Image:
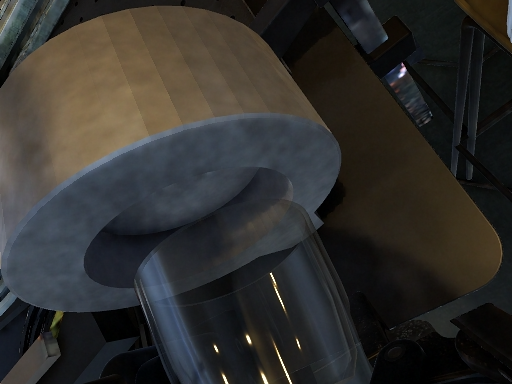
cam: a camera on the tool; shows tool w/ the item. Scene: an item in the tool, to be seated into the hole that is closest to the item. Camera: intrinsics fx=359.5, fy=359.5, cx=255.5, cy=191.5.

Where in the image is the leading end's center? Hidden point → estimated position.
(228, 259)
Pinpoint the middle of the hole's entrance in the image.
(199, 236)
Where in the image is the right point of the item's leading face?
(309, 223)
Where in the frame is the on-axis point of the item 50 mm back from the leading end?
(281, 381)
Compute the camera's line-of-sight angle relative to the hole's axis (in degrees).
66 degrees
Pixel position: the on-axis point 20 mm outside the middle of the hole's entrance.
(219, 285)
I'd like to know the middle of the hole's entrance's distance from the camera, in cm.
13.6 cm
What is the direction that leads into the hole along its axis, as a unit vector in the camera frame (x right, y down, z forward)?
[-0.42, -0.79, 0.44]
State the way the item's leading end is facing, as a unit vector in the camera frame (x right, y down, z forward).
[-0.40, -0.74, 0.54]
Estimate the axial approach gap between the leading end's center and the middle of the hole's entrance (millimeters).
6 mm
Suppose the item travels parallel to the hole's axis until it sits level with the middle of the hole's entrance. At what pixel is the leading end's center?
(223, 248)
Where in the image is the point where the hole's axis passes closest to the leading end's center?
(204, 248)
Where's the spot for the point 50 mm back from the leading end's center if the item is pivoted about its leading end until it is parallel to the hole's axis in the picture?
(282, 381)
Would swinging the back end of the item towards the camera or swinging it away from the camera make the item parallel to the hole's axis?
Away
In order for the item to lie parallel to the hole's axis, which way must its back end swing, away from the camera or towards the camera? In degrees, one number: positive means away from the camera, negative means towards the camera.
7
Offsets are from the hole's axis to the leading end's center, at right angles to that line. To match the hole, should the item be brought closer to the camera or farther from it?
Closer
